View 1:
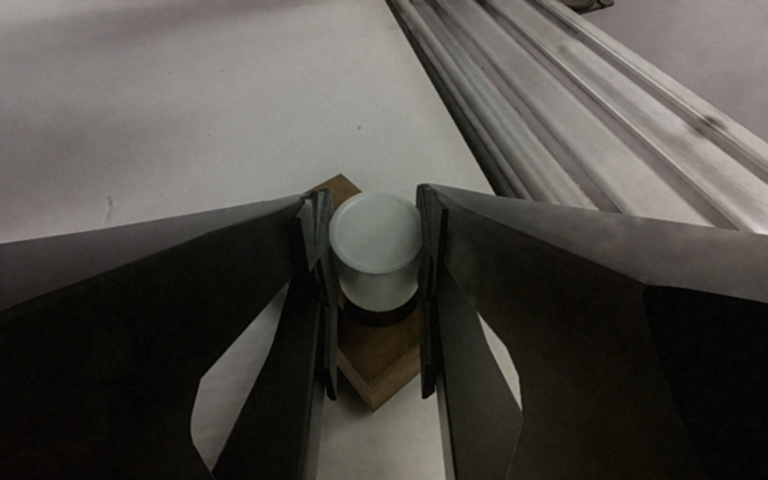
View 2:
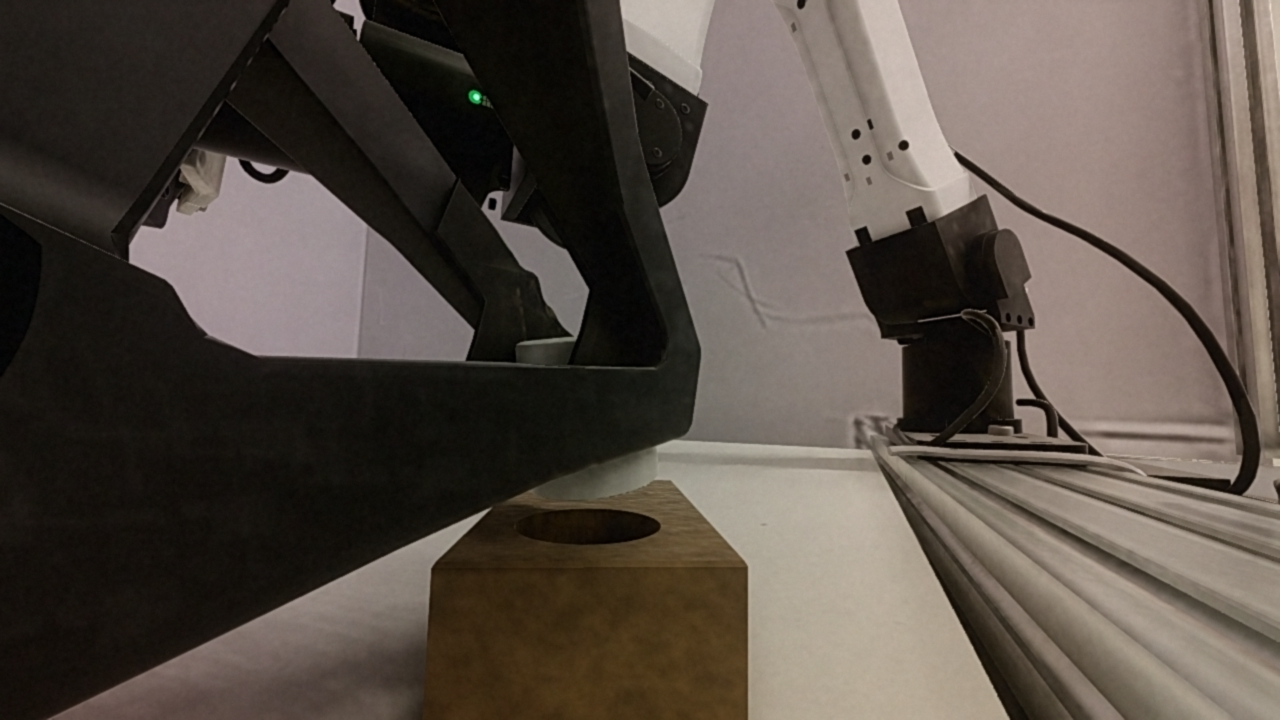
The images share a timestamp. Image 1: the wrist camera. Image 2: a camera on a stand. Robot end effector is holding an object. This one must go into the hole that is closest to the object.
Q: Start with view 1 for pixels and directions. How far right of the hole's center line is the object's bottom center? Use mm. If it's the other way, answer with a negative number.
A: 1
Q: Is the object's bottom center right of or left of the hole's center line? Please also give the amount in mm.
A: 1 mm right
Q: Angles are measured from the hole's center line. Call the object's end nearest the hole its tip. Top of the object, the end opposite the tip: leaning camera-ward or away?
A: Camera-ward
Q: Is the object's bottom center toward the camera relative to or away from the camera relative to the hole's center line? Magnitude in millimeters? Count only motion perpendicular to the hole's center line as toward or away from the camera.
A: 0 mm
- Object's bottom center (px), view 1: (379, 272)
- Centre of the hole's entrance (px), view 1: (378, 288)
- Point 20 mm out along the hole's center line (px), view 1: (375, 238)
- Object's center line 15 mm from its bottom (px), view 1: (377, 243)
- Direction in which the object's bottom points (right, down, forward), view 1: [0.01, 0.47, 0.88]
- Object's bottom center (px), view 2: (593, 477)
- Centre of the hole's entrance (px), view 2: (588, 523)
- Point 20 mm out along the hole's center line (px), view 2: (592, 390)
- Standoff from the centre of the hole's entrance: 7 mm
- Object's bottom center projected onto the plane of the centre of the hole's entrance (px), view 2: (592, 524)
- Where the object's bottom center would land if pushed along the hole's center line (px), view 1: (380, 287)
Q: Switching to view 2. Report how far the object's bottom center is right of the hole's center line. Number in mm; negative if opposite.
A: 1
